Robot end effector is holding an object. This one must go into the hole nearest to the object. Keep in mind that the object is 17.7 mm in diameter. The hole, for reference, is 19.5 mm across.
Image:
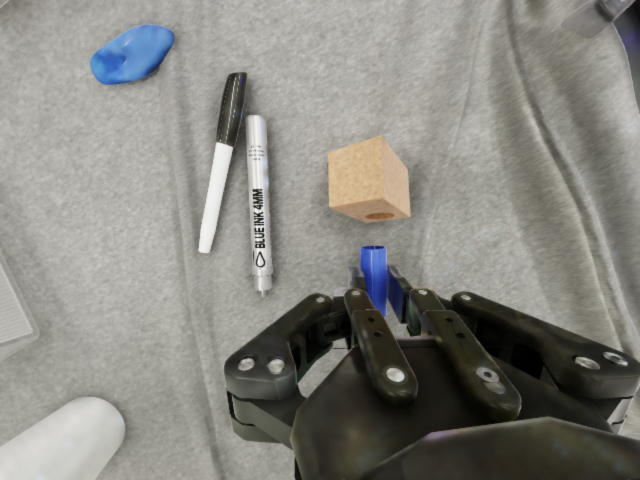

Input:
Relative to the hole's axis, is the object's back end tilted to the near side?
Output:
no

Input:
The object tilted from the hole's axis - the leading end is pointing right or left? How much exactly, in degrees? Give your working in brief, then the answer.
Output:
Leading end at (373, 247)
30 mm back along its center line: (373, 291)
If it were straight, that would be at (374, 293)
The difference has a component of 1.1 px left
At about 1.54 px/mm, that's 1.1 / 1.54 = 0.7 mm
Its back end leans asin(0.7 / 30) = 1° that way, so its leading end points right
Answer: right, 1 degree
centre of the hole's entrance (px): (379, 216)
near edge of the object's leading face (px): (372, 249)
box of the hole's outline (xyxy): [364, 212, 394, 219]
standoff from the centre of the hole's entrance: 20.4 mm
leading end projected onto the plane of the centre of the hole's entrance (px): (371, 217)
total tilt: 14 degrees
